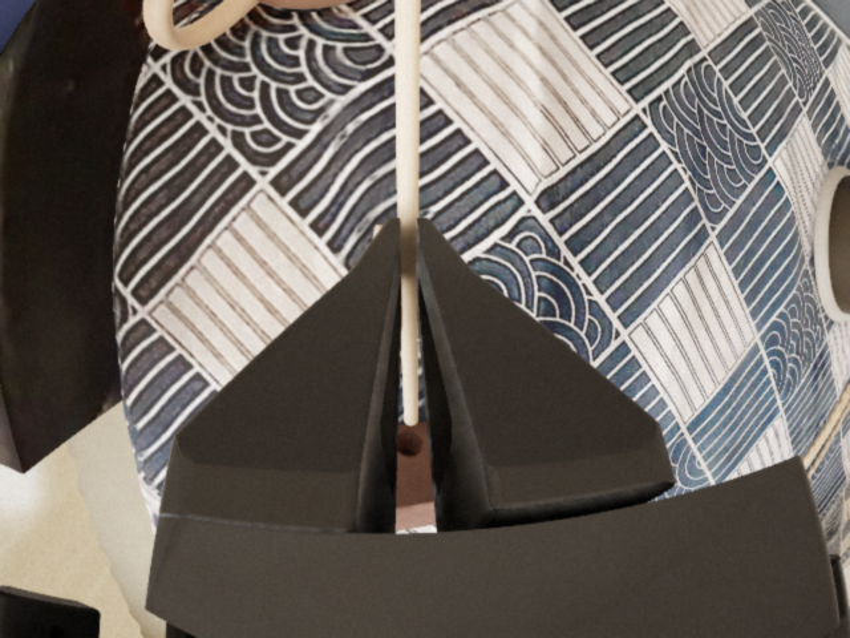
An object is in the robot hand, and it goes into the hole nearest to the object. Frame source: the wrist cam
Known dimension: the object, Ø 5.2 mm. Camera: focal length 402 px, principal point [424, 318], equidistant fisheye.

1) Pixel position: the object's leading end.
[411, 420]
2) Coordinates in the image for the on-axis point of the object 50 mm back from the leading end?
[409, 313]
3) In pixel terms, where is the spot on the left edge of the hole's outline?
[394, 440]
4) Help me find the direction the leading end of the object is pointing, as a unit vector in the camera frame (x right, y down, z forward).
[-0.01, 0.78, 0.62]
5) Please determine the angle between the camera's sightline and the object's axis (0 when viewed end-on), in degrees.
37°
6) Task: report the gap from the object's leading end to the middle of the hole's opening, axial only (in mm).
4.6 mm
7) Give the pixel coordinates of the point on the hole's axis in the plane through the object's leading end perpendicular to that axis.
[410, 436]
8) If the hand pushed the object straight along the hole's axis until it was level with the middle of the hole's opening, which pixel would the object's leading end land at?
[409, 428]
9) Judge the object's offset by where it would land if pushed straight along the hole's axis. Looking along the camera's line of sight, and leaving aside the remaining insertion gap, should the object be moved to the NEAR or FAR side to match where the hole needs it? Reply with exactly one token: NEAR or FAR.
NEAR
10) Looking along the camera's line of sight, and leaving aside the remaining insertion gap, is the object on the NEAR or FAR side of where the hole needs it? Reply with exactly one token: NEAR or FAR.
FAR
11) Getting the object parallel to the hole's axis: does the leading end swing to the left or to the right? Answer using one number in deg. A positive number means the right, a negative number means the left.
-9
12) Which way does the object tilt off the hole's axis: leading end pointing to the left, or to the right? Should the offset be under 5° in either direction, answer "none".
Right
